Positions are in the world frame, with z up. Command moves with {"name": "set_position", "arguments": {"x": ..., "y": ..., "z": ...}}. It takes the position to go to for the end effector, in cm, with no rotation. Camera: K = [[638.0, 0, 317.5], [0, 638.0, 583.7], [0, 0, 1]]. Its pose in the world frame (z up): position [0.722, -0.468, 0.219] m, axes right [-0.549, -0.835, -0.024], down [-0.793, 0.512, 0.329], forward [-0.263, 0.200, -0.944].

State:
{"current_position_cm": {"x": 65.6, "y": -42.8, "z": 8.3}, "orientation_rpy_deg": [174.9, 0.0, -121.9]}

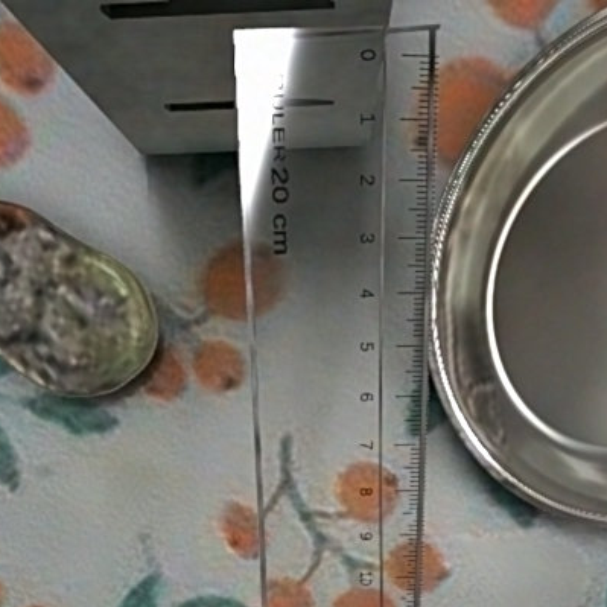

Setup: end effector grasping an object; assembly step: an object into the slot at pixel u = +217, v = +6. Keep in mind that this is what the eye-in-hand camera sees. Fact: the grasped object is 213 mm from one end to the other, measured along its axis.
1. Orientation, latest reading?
[174.9, 0.0, -121.9]
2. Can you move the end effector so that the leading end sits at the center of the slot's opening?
{"name": "set_position", "arguments": {"x": 66.9, "y": -41.2, "z": 8.6}}
